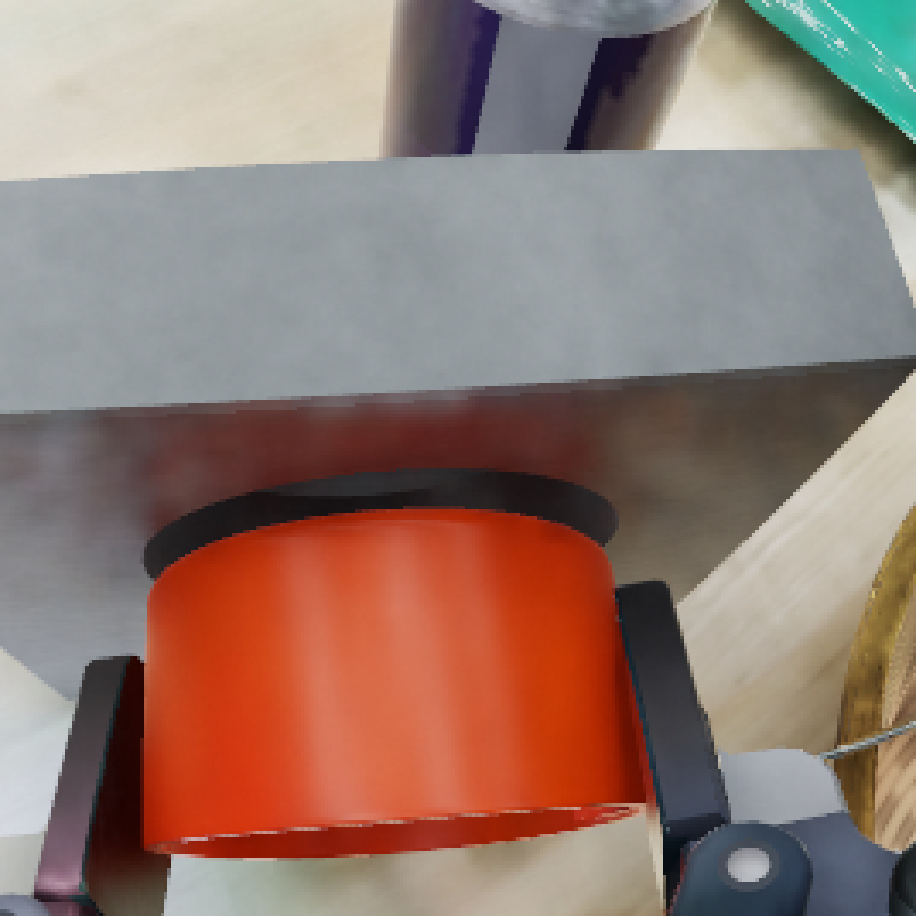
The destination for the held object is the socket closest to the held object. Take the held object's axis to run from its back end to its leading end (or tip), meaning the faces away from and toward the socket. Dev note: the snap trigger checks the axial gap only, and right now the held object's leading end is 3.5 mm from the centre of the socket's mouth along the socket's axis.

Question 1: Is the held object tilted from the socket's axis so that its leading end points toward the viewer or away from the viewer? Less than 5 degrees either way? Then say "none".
none
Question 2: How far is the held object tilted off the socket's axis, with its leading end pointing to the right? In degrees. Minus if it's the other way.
0
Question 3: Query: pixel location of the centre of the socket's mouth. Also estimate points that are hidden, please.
(381, 556)
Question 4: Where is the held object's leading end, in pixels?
(379, 584)
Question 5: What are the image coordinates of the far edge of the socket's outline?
(386, 613)
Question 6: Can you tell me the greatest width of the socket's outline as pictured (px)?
477
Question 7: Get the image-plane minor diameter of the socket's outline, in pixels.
142
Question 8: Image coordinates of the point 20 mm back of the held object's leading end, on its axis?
(391, 735)
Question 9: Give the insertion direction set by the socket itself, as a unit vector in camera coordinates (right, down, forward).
[-0.09, -0.87, 0.48]
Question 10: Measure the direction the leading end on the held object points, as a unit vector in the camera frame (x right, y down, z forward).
[-0.08, -0.86, 0.50]
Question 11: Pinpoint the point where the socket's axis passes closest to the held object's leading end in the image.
(384, 582)
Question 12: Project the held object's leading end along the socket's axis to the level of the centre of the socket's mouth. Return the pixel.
(377, 559)
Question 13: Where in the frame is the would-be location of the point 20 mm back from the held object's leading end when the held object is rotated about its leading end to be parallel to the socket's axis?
(393, 735)
